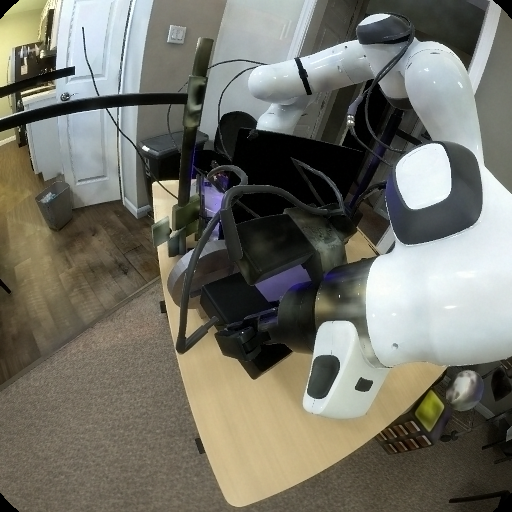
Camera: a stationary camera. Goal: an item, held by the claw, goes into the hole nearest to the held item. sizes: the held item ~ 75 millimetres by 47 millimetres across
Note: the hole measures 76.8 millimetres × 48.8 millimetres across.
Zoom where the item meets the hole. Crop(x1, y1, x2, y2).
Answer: crop(150, 210, 320, 380)
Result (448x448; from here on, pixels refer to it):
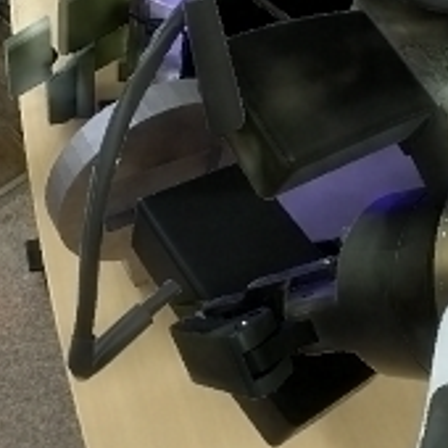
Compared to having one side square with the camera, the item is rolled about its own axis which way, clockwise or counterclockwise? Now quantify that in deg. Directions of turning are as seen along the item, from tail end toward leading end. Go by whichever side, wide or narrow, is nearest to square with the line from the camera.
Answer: 29° clockwise
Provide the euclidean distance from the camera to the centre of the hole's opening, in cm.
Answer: 38.3 cm
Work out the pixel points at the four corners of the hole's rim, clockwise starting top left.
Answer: (107, 183), (224, 143), (212, 193), (105, 234)
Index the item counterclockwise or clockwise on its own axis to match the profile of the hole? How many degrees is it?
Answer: 3° counterclockwise
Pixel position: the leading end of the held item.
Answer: (185, 199)
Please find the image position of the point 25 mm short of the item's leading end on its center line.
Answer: (208, 231)
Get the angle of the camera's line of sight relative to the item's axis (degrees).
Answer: 64
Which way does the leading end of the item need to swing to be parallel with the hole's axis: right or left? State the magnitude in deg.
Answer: 1° right
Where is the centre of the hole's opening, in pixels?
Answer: (164, 189)
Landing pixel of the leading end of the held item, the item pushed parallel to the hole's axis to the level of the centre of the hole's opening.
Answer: (172, 180)
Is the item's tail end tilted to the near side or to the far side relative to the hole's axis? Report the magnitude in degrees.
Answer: 3° to the far side
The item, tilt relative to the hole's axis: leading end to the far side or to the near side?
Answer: Near side
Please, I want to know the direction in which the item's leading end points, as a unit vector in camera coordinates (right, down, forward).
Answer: [-0.59, -0.68, 0.45]
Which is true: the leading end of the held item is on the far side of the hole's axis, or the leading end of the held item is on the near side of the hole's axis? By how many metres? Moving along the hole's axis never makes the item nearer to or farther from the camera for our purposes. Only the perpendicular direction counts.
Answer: Hard to tell from this view: somewhere between 0.0070 m to the near side and 0.0060 m to the far side. I'd look again from closer, or from another side.
